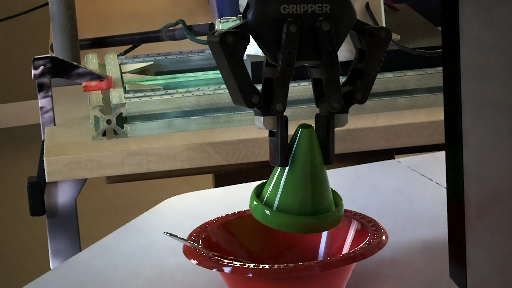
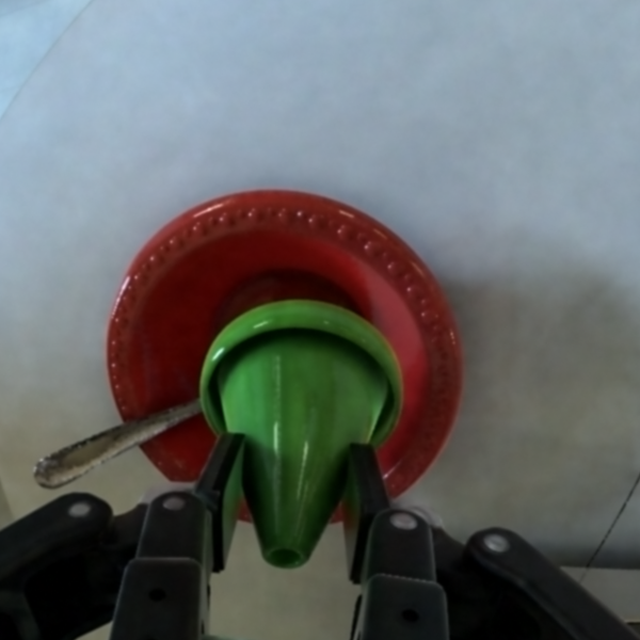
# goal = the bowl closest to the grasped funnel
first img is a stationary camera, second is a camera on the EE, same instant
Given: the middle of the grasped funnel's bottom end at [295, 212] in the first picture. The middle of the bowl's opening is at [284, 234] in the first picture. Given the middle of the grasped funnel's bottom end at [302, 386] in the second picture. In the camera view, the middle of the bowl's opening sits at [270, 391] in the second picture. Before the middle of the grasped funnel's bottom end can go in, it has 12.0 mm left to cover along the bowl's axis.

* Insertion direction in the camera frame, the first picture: [0.06, 0.96, 0.26]
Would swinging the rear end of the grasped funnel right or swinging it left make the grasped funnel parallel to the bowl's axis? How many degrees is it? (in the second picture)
9° left
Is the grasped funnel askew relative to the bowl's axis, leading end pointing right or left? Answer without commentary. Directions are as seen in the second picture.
Left
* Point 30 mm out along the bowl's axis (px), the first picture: [282, 195]
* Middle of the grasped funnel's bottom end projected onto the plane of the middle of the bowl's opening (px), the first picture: [296, 227]
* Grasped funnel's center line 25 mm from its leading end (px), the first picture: [299, 182]
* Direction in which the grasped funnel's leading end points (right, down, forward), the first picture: [-0.10, 0.90, 0.42]
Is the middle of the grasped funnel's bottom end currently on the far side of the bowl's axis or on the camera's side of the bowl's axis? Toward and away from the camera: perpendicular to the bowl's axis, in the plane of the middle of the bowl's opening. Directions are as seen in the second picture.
Camera's side
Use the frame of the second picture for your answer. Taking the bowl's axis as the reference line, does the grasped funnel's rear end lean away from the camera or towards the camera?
Away
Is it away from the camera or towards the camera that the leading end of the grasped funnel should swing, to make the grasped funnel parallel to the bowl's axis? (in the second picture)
Away
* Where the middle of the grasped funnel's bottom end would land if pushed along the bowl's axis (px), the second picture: [306, 373]
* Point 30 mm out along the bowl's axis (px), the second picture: [252, 429]
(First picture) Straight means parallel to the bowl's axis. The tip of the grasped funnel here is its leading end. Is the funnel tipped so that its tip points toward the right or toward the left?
Its tip points toward the left.
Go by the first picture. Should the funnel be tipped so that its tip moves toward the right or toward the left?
Its tip should move toward the right.
